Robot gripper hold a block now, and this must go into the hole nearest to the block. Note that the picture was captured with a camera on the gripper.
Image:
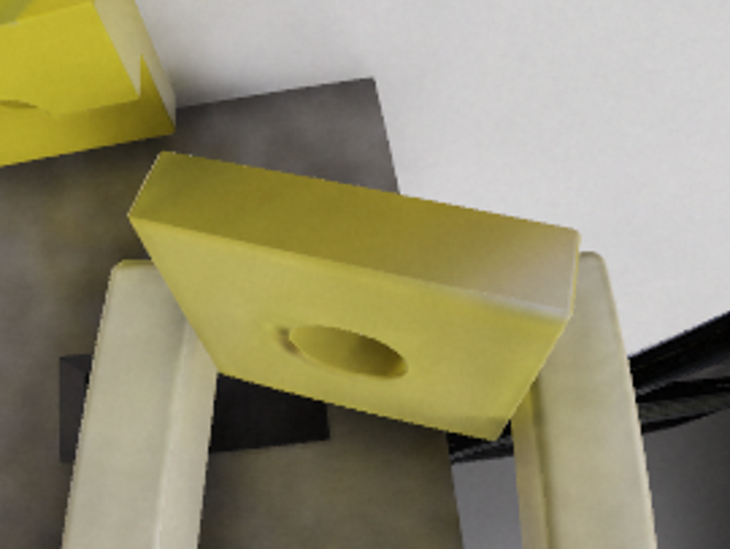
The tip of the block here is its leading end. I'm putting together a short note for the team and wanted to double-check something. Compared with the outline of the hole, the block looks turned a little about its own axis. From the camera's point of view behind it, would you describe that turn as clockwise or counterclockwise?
Clockwise

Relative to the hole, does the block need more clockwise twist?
No.

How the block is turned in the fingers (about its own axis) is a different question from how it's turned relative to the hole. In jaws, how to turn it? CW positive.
-16°

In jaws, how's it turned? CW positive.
+16°

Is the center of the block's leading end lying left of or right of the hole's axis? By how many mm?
Right, 33.4 mm

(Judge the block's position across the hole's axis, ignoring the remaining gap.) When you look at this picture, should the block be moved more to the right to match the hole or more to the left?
left

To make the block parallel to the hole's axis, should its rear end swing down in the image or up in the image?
Down

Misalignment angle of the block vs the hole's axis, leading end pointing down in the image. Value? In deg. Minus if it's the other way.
7

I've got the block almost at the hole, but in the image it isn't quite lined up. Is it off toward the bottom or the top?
top

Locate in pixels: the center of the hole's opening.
(185, 398)

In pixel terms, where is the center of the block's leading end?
(368, 356)

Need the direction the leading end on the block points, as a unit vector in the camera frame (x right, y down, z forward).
[0.12, 0.55, 0.82]

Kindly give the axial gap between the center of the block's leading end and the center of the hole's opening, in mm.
2.8 mm

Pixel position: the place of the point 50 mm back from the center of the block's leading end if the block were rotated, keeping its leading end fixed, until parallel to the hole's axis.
(364, 236)

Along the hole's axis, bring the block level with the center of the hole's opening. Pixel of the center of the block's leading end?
(368, 360)
